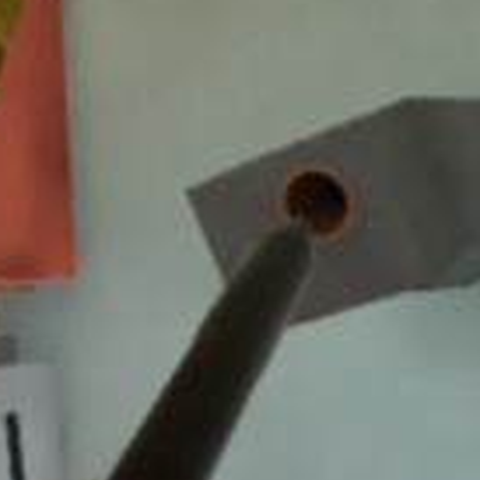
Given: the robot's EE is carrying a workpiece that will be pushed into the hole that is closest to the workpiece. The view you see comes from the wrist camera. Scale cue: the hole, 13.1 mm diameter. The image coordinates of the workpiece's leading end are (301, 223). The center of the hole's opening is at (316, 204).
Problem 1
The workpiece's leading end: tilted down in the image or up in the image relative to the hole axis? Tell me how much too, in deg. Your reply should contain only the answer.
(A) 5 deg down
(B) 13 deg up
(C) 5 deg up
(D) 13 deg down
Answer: C
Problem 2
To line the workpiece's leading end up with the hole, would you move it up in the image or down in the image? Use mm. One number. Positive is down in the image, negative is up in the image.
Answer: 1.3
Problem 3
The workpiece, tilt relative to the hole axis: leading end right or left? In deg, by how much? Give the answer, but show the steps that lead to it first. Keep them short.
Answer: Leading end at (301, 223)
50 mm back along its center line: (226, 356)
If it were straight, that would be at (164, 315)
The difference has a component of 59.5 px right
At about 6.38 px/mm, that's 59.5 / 6.38 = 9.3 mm
Its rear end leans asin(9.3 / 50) = 11° that way, so its leading end points left
So: left, 11 deg
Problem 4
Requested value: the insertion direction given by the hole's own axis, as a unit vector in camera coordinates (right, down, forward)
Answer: [0.44, -0.20, 0.87]
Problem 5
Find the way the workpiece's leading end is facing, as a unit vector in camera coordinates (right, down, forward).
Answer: [0.27, -0.30, 0.91]
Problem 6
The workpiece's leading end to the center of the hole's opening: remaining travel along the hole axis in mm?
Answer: 17.7 mm
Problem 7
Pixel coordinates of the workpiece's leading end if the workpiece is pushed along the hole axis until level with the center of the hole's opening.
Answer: (337, 200)
